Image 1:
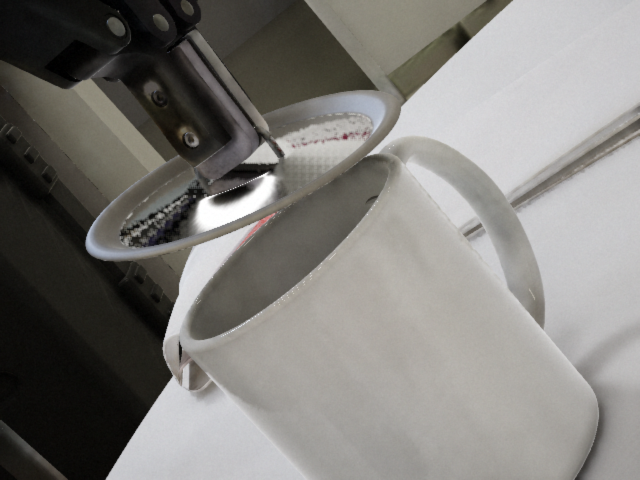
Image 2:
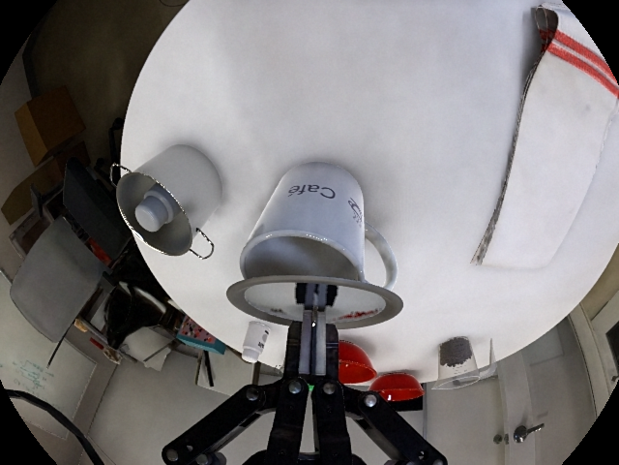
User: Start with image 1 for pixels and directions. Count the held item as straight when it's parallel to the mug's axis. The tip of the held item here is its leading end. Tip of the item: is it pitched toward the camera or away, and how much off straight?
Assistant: Away, 5°

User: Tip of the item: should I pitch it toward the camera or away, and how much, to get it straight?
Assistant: Toward, 5°

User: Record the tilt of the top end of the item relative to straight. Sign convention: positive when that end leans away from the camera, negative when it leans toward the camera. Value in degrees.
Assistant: -5°

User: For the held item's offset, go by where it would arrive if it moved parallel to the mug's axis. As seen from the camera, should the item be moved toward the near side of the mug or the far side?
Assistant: near

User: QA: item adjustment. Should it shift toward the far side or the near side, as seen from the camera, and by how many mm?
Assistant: Near side, 13 mm

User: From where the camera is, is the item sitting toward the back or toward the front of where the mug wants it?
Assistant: back

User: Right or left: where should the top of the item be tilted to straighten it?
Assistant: left

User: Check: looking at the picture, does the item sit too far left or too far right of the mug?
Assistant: Too far right
